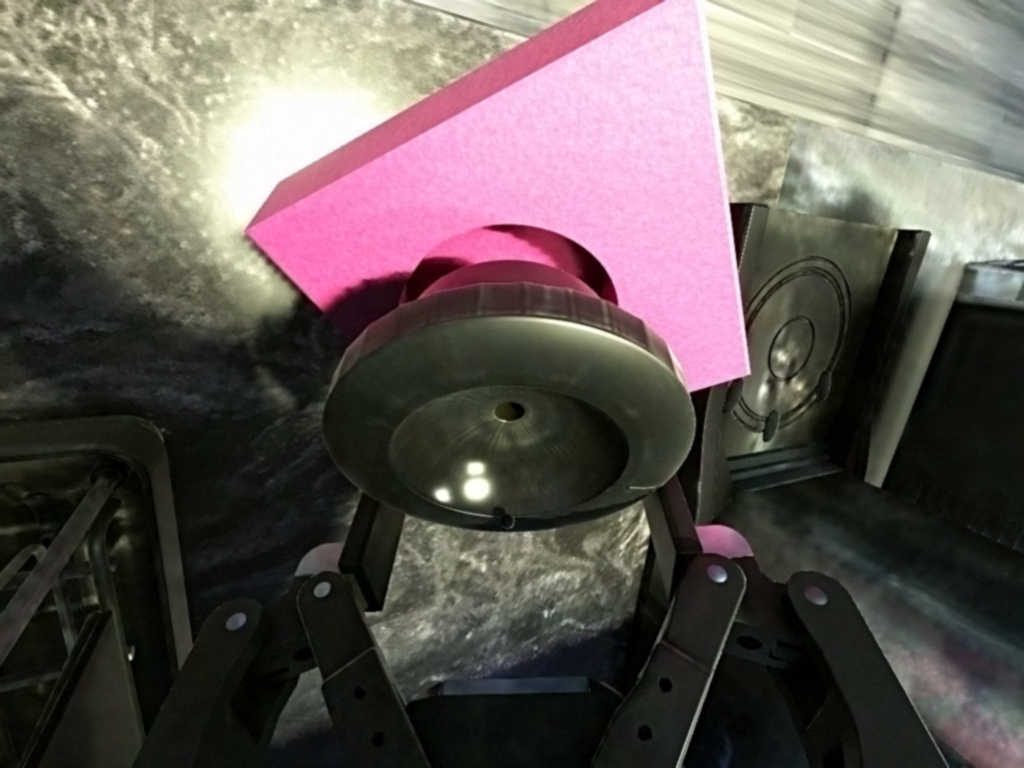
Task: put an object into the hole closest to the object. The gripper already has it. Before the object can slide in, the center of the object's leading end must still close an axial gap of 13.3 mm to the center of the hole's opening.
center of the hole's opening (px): (506, 327)
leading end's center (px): (509, 347)
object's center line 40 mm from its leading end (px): (509, 457)
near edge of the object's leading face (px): (506, 257)
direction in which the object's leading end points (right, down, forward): [-0.01, -0.75, 0.67]
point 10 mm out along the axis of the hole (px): (507, 347)
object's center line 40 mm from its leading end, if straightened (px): (513, 455)
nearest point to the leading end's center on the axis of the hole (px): (507, 354)

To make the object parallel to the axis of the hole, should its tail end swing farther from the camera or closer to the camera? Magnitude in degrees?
closer, 1 degree

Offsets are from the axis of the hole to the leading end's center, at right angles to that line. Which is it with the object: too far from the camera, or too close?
Too close to the camera, 3 mm.

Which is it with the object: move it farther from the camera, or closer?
Move it farther from the camera, 3 mm.

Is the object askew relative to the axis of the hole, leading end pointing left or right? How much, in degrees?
right, 1 degree
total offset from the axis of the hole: 3 mm
